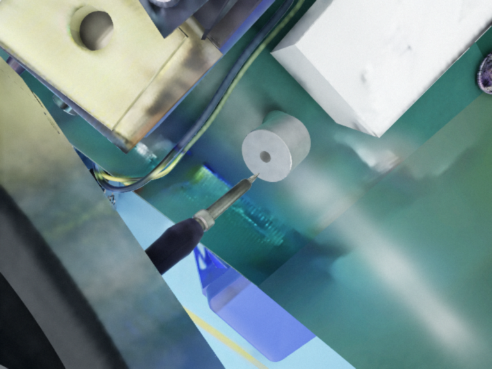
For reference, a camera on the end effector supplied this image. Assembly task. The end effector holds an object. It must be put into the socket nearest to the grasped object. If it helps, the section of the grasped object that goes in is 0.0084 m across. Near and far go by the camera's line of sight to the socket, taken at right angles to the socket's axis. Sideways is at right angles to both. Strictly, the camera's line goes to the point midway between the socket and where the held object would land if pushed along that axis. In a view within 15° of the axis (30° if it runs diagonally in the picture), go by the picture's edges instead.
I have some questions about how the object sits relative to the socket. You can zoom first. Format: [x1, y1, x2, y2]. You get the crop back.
[220, 120, 320, 220]
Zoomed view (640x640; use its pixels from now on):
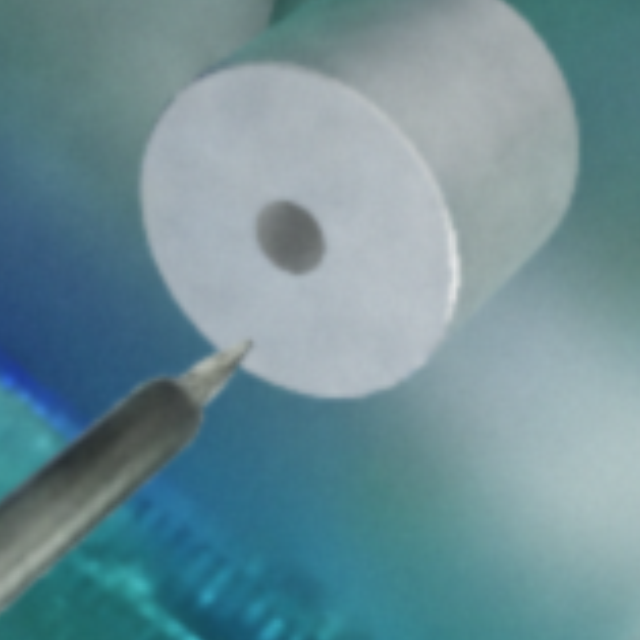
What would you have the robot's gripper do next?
Move the object 7 mm toward the top of the picture and 2 mm to the far side. Then push it straight in.
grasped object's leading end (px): [249, 342]
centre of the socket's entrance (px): [289, 237]
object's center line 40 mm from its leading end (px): [39, 521]
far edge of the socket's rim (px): [266, 257]
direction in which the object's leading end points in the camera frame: [0.57, -0.48, 0.67]
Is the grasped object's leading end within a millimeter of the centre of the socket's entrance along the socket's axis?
no
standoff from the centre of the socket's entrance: 20 mm
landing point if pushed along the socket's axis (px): [334, 268]
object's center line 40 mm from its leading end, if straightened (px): [47, 518]
